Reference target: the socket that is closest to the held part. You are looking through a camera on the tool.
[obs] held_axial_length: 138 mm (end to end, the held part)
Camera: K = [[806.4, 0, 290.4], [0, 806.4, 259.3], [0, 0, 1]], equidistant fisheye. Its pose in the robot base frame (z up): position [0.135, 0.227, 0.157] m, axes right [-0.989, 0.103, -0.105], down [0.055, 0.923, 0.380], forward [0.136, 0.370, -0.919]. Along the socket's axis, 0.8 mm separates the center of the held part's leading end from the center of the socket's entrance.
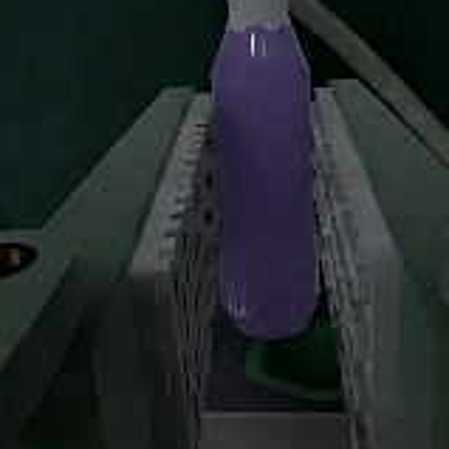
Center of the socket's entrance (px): [327, 354]
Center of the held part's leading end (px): [273, 327]
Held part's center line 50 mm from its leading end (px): [258, 12]
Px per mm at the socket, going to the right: 6.5
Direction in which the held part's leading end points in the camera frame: [0.04, 0.96, 0.28]
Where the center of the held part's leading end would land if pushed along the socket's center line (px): [273, 331]

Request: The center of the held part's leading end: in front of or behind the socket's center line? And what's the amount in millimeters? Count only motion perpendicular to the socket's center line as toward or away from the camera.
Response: Behind, 8.5 mm

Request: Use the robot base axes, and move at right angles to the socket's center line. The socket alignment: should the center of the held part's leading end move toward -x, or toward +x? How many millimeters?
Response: -x, 9.3 mm

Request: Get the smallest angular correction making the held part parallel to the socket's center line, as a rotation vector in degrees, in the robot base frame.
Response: [-6, 0, 0]

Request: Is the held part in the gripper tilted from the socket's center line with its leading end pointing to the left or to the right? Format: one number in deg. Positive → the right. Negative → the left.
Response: -1

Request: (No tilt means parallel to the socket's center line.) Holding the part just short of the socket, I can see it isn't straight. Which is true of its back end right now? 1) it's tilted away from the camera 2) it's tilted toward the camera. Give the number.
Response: 1

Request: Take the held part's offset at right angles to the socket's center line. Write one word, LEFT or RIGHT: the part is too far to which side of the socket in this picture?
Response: LEFT

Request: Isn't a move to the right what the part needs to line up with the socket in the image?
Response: Yes

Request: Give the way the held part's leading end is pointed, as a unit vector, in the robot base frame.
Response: [0.05, 0.99, 0.10]
